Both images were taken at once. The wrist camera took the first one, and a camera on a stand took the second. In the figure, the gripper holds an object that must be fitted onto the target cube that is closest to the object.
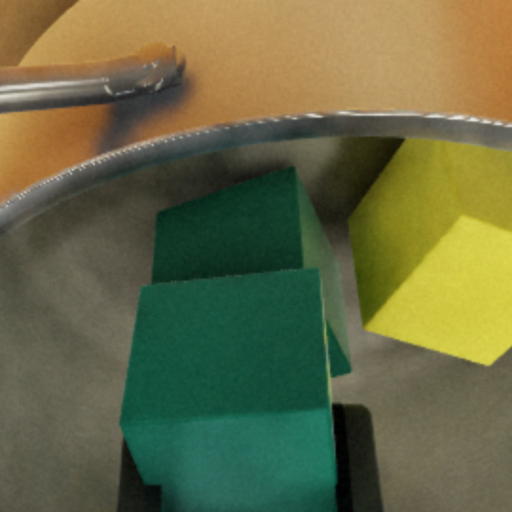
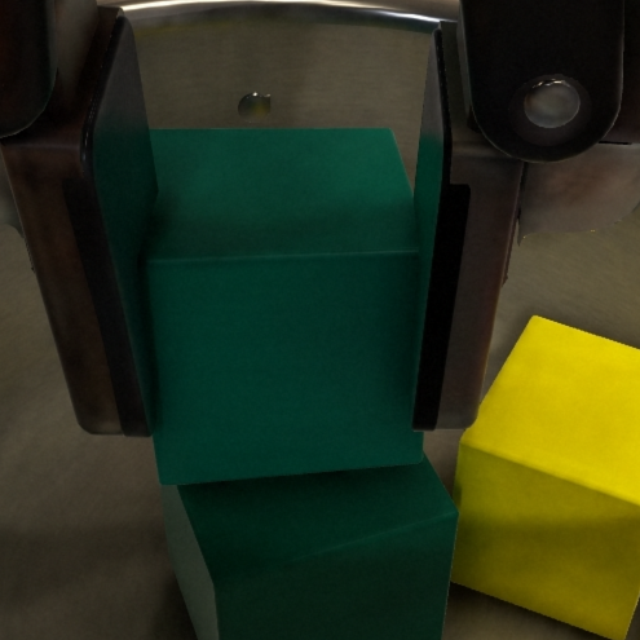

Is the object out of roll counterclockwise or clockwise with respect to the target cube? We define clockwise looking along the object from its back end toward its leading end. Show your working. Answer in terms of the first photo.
Across its leading end, its midline runs from [159, 345] to [326, 330]
Matched to the target cube, that would run from [166, 359] to [322, 315]
So it's rolled about 14° clockwise
=> clockwise

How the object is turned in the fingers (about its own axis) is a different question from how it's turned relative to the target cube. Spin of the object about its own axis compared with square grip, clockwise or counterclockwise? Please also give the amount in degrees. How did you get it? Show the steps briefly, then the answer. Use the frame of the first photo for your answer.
Across its leading end, its midline runs from [159, 345] to [326, 330]
Square in the fingers, that would run from [157, 338] to [326, 338]
So it's rolled about 7° counterclockwise
=> 7° counterclockwise

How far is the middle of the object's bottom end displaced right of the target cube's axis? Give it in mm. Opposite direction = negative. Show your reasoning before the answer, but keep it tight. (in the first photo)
Leading end at [241, 338], target cube at [254, 349]
Gap along the axis ≈ 3.3 mm
Pushed straight on, it lands at [241, 324]
Its miss has a component of 12.3 px left
Scale that way ≈ 5.55 px/mm
Offset = 12.3 / 5.55 = 2.2 mm
=> -2.2

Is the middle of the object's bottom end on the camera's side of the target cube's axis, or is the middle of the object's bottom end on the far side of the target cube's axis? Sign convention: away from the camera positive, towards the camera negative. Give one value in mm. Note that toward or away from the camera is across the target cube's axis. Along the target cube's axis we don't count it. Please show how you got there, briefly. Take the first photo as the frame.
The first photo: leading end at [241, 338], target cube at [254, 349]
The second photo: leading end at [286, 398], target cube at [302, 459]
Let g be the gap along the axis, d the offset away from the first photo's camera, and s the offset to the right in the first photo
s ≈ -2.2 mm
In the first photo it looks -2.0 mm out along the axis: 0.78 g + 0.63 d + 0.01 s = -2.0
In the second photo it looks 7.6 mm out along the axis: 0.69 g - 0.72 d - 0.04 s = 7.6
Solving: g = 3.3 mm, d = -7.3 mm
=> -7.3

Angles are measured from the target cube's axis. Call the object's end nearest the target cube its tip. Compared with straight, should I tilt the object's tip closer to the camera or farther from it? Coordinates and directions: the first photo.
Closer to the camera.

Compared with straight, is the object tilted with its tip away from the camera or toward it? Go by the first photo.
It's tilted with its tip away from the camera.

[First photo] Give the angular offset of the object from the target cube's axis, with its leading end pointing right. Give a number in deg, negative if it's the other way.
2

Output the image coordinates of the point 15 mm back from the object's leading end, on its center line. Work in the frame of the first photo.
[239, 404]

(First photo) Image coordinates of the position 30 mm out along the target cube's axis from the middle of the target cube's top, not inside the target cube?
[258, 494]

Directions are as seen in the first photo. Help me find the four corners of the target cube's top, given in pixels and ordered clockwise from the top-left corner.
[145, 322], [304, 275], [354, 374], [213, 409]

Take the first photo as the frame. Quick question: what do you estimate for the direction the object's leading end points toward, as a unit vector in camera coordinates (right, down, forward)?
[0.03, -0.75, 0.67]

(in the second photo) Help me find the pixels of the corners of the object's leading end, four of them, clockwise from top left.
[162, 337], [388, 325], [423, 465], [159, 489]

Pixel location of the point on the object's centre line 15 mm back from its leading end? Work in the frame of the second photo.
[281, 296]

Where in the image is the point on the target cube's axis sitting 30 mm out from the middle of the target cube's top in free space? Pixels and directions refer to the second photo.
[301, 259]

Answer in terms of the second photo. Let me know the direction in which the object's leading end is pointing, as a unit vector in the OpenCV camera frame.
[-0.12, 0.79, 0.61]

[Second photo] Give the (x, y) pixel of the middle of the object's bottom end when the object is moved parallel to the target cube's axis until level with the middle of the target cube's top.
[287, 417]
